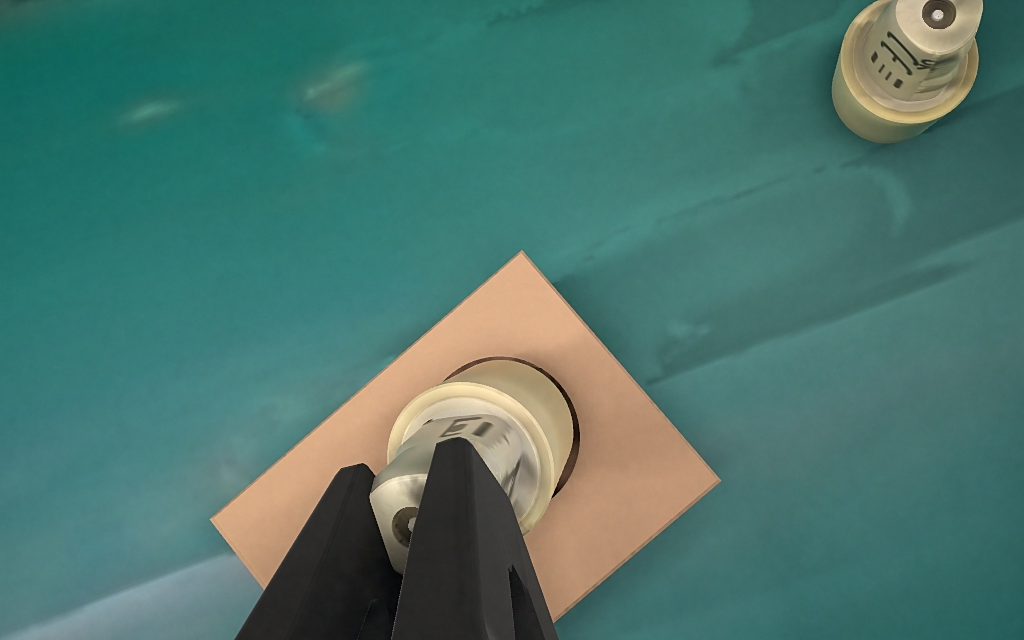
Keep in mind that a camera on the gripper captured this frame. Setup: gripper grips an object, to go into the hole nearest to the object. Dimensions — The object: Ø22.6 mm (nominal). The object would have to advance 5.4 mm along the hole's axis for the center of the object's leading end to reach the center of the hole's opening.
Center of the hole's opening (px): x=500, y=435
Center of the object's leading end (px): x=506, y=426
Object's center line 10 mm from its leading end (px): x=488, y=446
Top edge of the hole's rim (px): x=500, y=355
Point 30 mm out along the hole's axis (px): x=468, y=437
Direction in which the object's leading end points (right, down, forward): [0.24, -0.18, 0.95]
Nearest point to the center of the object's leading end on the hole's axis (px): x=495, y=436
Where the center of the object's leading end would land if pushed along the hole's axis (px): x=511, y=426

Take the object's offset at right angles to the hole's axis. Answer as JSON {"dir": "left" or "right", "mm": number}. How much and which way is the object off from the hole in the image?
{"dir": "right", "mm": 1.6}

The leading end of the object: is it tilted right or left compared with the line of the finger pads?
Right

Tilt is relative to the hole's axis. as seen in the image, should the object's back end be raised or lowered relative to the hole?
it should be raised.

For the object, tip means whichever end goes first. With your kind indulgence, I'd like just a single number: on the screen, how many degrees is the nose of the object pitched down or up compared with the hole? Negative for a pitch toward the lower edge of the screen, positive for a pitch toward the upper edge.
+16°

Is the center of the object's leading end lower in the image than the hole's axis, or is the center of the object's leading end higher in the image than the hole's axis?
Higher

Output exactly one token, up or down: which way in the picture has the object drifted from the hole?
up

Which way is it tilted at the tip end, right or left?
right

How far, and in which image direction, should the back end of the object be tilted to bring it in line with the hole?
7° to the right
